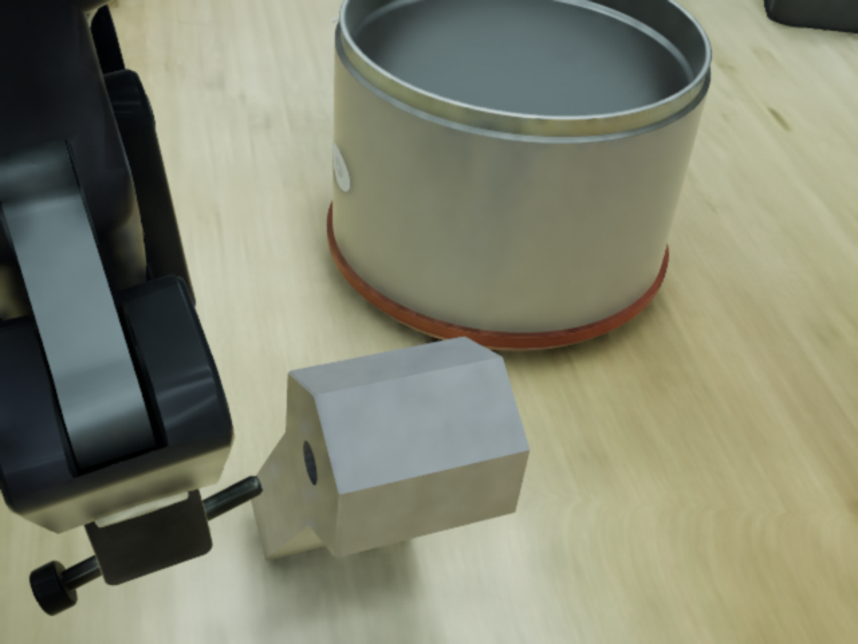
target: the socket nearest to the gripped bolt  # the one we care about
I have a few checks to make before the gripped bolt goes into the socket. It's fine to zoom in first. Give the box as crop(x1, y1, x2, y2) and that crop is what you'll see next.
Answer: crop(200, 390, 370, 560)
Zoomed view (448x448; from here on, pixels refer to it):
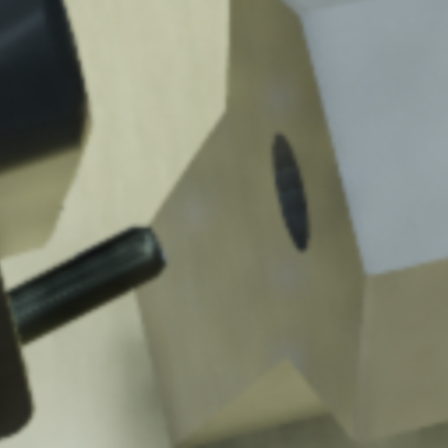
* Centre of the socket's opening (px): [290, 192]
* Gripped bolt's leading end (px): [158, 245]
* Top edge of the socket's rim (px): [277, 132]
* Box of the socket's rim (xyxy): [272, 133, 308, 251]
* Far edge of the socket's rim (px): [277, 195]
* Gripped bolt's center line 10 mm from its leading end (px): [37, 307]
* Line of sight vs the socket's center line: 77°
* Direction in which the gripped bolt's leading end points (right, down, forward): [0.89, -0.45, 0.08]
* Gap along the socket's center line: 0.011 m
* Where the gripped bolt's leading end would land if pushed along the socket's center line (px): [304, 211]

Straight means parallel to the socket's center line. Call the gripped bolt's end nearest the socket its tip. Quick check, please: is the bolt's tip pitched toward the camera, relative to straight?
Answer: Yes

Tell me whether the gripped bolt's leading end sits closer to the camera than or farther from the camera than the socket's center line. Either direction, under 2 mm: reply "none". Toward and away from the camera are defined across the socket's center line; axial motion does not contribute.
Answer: Closer

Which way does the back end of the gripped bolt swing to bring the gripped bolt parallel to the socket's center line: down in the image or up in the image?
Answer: Up

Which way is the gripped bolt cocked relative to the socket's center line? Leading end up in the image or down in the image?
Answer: Up

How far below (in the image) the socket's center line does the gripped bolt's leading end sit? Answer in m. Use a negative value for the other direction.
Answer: 0.002
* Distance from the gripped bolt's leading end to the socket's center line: 0.004 m
